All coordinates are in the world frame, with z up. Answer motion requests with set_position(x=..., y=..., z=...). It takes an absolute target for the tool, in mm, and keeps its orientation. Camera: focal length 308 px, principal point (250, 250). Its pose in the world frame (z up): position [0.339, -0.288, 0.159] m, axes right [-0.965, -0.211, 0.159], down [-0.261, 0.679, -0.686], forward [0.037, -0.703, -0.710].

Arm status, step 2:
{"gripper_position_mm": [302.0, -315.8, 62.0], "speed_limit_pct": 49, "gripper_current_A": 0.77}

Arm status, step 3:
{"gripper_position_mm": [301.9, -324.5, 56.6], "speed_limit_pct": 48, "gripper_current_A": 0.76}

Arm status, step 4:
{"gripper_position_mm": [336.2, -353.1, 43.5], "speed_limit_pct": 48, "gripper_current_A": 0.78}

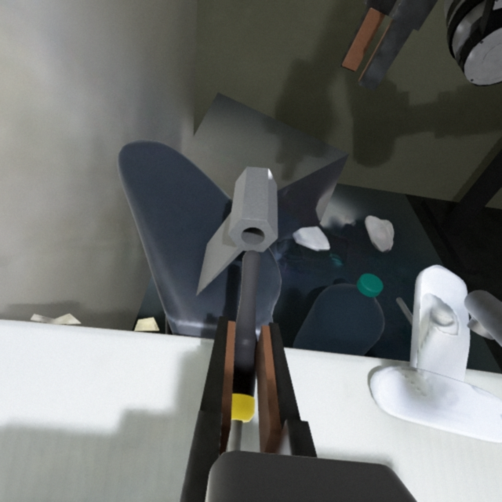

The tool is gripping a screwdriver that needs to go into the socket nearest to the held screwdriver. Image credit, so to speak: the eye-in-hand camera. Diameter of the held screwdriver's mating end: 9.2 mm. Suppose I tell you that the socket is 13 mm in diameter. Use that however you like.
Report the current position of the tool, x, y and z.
[336.2, -353.1, 43.5]

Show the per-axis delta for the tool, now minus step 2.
[34.2, -37.3, -18.5]

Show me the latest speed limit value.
48%

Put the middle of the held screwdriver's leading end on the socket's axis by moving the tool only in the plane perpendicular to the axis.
set_position(x=336.4, y=-353.1, z=43.6)
